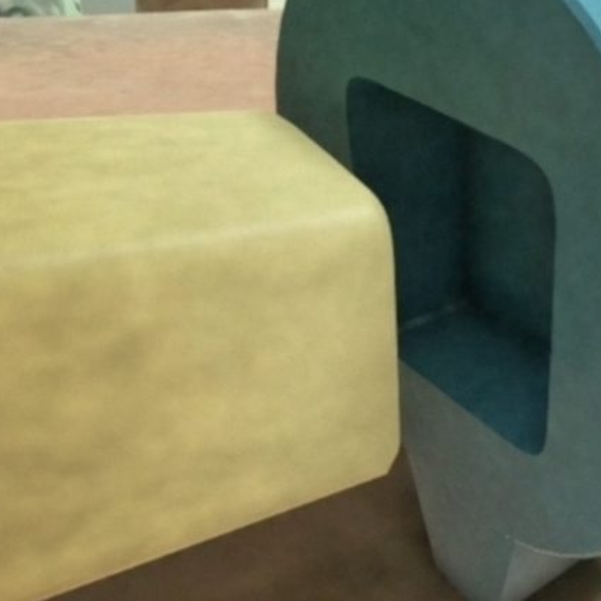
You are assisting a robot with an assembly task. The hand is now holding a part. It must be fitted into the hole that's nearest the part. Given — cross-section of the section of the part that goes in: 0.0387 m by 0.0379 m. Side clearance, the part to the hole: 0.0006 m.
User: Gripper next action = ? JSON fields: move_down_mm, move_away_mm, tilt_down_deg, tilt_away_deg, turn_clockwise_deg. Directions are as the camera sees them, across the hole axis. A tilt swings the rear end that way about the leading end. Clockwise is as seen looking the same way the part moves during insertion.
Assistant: {"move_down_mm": 2.3, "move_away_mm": -12.0, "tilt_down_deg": 8, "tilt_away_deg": -6, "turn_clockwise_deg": 1}
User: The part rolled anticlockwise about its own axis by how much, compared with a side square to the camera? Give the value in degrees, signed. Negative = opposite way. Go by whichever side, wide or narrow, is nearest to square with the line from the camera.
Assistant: -29
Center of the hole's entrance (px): (444, 271)
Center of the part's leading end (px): (343, 288)
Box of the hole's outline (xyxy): [339, 65, 558, 470]
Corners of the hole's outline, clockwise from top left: (339, 65), (558, 165), (546, 470), (372, 339)
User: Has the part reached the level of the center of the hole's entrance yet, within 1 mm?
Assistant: No
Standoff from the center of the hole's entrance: 7.9 mm
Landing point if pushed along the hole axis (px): (395, 270)
